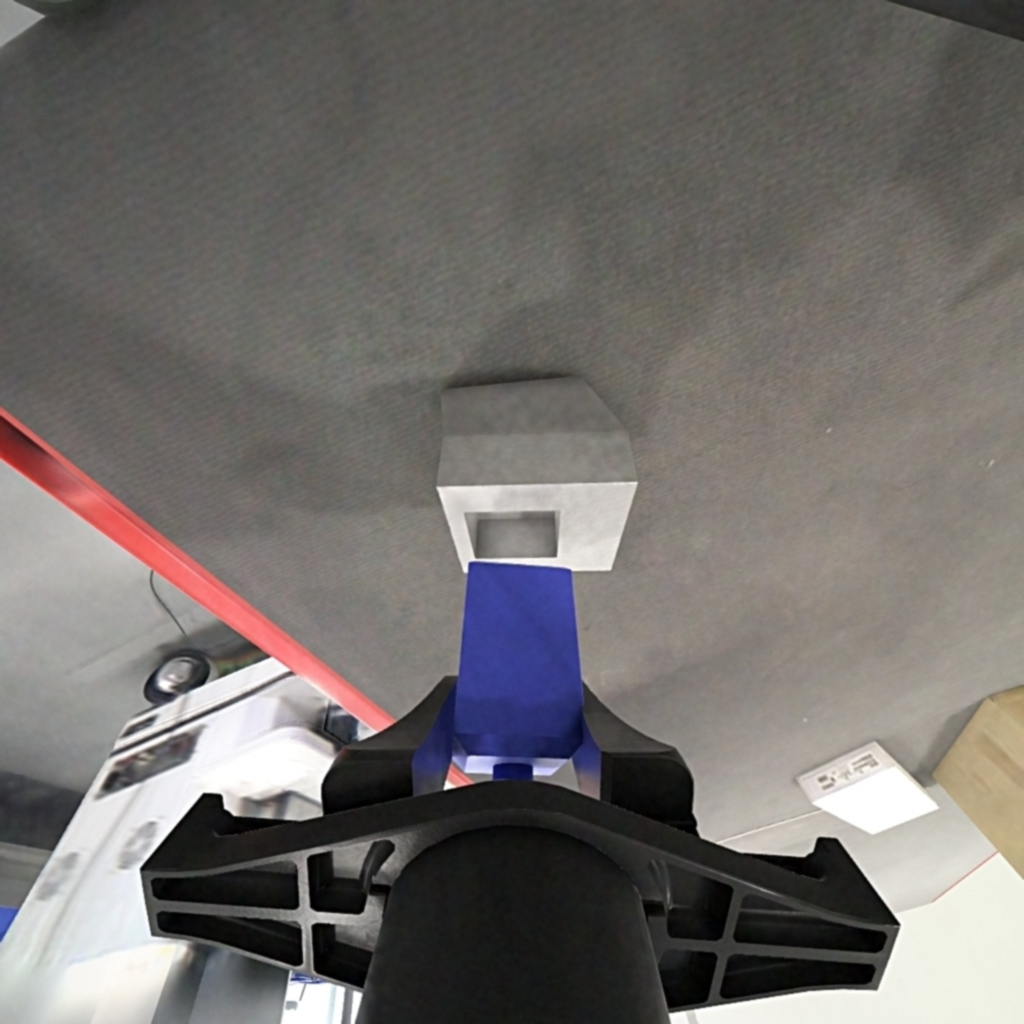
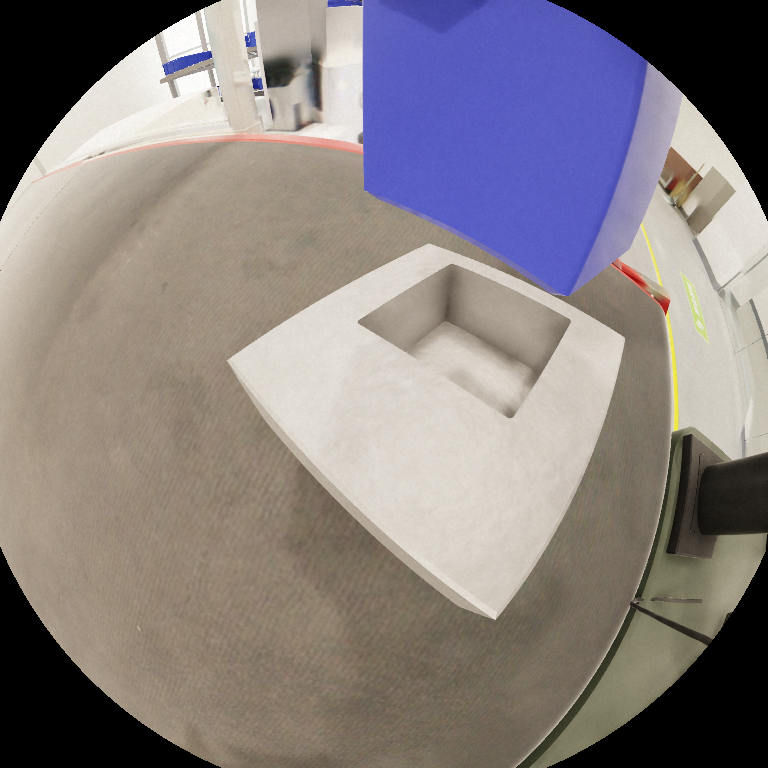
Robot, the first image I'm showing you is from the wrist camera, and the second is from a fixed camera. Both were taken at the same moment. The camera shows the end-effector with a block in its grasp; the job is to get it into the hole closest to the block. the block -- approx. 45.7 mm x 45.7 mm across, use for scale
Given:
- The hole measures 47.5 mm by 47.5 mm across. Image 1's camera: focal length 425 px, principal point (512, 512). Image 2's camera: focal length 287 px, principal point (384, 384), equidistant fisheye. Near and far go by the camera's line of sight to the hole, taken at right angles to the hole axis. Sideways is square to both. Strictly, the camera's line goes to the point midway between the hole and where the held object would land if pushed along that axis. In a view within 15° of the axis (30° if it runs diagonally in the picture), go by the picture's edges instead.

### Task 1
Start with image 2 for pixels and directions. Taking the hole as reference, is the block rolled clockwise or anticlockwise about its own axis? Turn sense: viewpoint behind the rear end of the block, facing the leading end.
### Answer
clockwise

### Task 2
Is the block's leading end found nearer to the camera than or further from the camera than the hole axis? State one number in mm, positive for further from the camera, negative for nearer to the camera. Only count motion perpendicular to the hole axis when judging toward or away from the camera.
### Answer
-2.3

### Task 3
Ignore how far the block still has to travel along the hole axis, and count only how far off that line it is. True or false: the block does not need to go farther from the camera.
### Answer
False

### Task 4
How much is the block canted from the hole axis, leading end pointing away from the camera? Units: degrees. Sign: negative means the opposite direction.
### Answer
2

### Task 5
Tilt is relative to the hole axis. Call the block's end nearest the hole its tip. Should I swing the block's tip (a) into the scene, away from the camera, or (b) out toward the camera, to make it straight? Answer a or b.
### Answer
b

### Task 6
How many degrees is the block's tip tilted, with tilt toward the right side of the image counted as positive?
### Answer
-5°

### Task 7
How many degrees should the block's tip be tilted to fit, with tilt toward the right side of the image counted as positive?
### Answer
5°

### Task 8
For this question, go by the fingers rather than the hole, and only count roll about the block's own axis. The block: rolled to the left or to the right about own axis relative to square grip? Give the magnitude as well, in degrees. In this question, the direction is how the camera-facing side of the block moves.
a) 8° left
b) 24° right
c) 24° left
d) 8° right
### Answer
a
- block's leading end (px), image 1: (514, 587)
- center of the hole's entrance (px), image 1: (514, 536)
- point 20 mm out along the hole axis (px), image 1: (513, 570)
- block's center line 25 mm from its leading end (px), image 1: (514, 637)
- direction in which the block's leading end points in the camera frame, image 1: [0.01, -0.77, 0.64]
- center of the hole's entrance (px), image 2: (475, 318)
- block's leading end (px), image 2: (512, 216)
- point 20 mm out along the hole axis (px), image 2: (487, 254)
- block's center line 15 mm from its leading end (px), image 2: (527, 152)
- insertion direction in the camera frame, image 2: [0.05, 0.63, 0.78]
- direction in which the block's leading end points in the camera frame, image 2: [-0.01, 0.58, 0.82]
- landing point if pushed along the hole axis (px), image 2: (488, 326)
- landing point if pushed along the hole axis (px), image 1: (514, 532)
